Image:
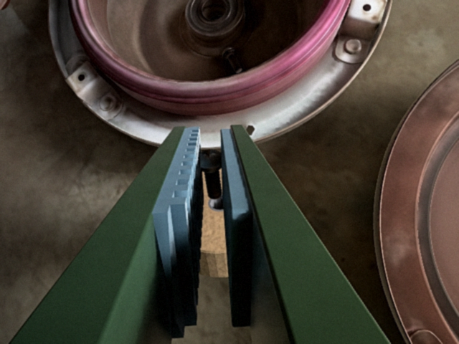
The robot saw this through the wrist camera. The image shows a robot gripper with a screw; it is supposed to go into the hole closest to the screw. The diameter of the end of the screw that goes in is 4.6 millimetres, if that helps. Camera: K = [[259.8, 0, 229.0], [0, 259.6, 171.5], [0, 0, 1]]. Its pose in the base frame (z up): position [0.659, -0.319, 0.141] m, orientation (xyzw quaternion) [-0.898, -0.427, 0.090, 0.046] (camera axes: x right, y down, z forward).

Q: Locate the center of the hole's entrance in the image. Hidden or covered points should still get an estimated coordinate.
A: [220, 202]
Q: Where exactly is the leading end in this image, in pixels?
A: [215, 195]
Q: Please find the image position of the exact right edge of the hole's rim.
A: [230, 201]
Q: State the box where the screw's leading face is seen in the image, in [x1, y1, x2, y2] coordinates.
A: [208, 190, 222, 200]
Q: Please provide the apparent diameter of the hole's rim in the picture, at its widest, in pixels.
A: 21 px
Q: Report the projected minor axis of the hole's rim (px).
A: 14 px
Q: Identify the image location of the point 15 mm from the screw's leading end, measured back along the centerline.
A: [209, 156]
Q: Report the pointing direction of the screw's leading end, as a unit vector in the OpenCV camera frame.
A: [0.08, 0.80, 0.60]
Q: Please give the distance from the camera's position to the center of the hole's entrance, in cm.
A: 9.8 cm
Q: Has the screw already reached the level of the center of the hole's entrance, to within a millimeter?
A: no
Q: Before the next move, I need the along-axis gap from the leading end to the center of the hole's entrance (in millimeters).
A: 11 mm
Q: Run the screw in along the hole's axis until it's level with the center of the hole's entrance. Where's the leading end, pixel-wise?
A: [218, 218]
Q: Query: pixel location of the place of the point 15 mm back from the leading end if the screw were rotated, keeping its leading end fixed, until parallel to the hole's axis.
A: [210, 156]
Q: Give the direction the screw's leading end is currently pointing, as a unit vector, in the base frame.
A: [0.53, -0.44, -0.72]
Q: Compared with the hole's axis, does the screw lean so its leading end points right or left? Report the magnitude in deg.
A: right, 1°
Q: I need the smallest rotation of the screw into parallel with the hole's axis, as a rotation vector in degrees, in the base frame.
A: [-1, 0, 0]
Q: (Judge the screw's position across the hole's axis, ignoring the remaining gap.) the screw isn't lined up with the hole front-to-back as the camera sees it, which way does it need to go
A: back, away from the camera
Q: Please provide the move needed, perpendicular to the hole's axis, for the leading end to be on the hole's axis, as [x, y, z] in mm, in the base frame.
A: [-4.7, 3.6, -5.7]
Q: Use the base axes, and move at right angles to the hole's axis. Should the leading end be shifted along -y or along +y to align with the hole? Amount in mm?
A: +y, 4 mm
